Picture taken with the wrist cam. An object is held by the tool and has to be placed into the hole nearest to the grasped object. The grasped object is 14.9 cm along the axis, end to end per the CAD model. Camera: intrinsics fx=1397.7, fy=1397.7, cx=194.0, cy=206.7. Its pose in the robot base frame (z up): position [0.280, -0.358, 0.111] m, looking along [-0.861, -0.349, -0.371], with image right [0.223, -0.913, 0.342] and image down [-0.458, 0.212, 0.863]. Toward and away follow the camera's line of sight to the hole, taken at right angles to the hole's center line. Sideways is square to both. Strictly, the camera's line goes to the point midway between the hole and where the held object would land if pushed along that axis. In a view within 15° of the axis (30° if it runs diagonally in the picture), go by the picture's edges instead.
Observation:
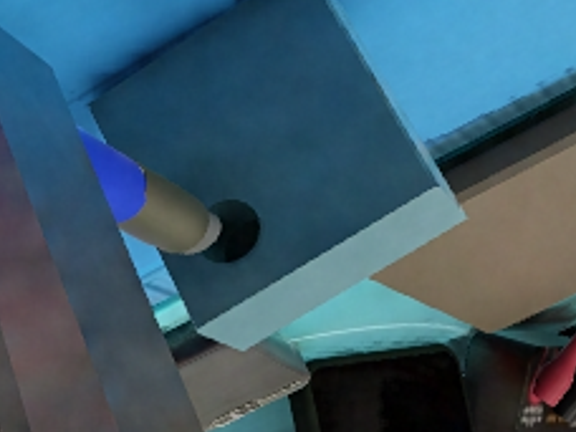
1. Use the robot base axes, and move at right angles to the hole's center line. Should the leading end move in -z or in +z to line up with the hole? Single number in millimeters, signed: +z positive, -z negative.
-1.6
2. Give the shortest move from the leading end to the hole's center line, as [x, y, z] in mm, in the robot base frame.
[1.3, -1.7, -1.6]
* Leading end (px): (195, 232)
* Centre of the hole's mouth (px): (226, 231)
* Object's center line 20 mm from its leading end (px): (139, 202)
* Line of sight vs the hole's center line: 25°
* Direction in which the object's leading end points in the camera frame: [0.37, 0.22, 0.90]
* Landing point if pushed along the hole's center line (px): (218, 246)
